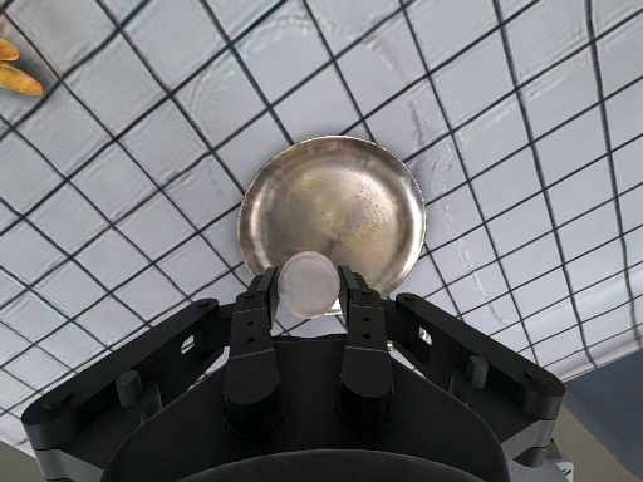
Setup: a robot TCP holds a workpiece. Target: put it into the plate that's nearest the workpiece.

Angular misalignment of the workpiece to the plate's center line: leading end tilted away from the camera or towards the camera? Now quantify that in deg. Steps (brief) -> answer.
If it were straight, the workpiece would be seen about 31° from end-on
It's seen about 15° from end-on
Its rear end leans 31 - 15 = 16° towards the camera, so its leading end points away from the camera
Answer: 16 degrees away

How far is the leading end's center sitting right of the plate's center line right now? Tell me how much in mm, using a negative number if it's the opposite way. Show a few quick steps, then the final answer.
Leading end at [308, 279], plate at [335, 237]
Gap along the axis ≈ 24.1 mm
Pushed straight in, it lands at [308, 263]
Its miss has a component of 28.9 px left
Scale that way ≈ 1.33 px/mm
Offset = 28.9 / 1.33 = 21.7 mm
Answer: -21.7

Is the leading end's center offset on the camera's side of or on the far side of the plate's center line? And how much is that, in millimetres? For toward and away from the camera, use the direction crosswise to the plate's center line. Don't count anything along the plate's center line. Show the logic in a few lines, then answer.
Leading end at [308, 279], plate at [335, 237]
Gap along the axis ≈ 24.1 mm
Pushed straight in, it lands at [308, 263]
Its miss has a component of 22.5 px away from the camera
Scale that way ≈ 1.22 px/mm
Offset = 22.5 / 1.22 = 18.4 mm
Answer: 18.4 mm to the far side

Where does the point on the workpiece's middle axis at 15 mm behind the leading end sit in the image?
[308, 286]

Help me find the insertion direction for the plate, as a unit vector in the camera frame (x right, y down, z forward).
[-0.05, -0.37, 0.93]

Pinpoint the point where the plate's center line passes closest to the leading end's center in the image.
[338, 251]

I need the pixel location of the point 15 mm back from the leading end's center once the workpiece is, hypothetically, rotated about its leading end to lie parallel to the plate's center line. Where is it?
[308, 292]
